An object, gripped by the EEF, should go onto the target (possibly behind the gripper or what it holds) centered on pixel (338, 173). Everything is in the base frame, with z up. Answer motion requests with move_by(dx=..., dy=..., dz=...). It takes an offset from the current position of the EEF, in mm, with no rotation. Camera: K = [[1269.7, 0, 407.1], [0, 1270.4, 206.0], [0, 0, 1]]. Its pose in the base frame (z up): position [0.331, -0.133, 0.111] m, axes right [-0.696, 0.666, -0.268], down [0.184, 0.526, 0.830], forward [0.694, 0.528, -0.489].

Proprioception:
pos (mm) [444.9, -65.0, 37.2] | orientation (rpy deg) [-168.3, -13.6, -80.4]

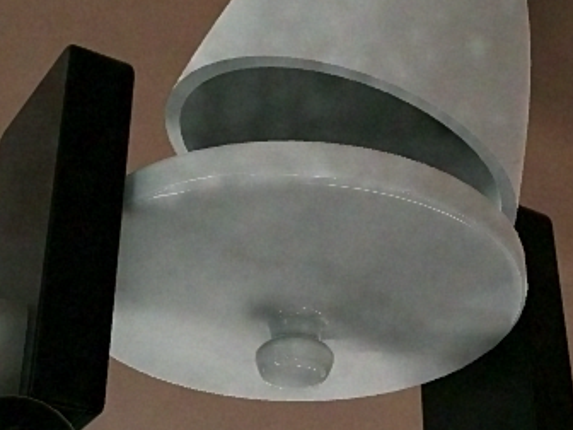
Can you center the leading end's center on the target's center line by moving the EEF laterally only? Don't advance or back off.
move_by(dx=-0.2, dy=0.6, dz=0.0)

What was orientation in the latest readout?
[-168.3, -13.6, -80.4]

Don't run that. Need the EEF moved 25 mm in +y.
move_by(dx=0.0, dy=25.0, dz=0.0)
